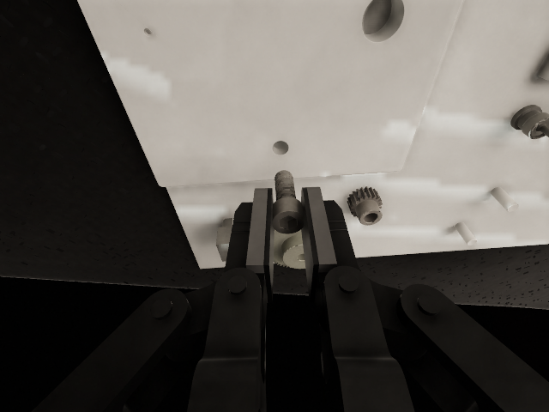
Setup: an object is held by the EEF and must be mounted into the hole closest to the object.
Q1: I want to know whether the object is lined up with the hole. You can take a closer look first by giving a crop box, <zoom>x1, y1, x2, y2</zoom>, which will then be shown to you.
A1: <zoom>190, 90, 350, 250</zoom>
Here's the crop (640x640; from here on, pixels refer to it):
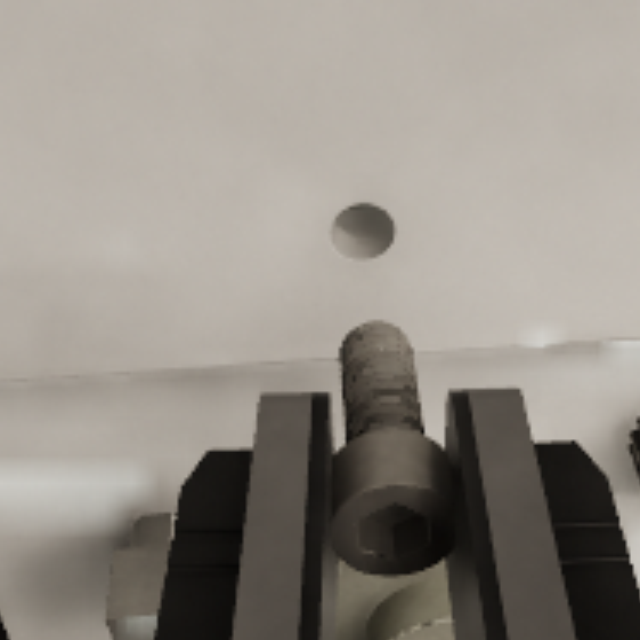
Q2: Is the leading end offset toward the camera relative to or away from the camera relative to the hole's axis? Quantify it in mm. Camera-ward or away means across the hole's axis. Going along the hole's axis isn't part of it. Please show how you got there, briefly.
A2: Leading end at (375, 350), hole at (362, 233)
Gap along the axis ≈ 34.5 mm
Pushed straight in, it lands at (354, 192)
Its miss has a component of 42.1 px toward the camera
Scale that way ≈ 6.35 px/mm
Offset = 42.1 / 6.35 = 6.6 mm
Answer: toward, 6.6 mm
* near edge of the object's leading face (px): (371, 321)
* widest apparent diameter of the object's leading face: 73 px
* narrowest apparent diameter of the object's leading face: 58 px
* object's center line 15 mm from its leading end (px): (385, 439)
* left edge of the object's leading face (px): (339, 355)
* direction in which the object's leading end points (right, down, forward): [-0.04, -0.69, 0.73]
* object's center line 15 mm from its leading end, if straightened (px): (388, 441)
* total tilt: 2°
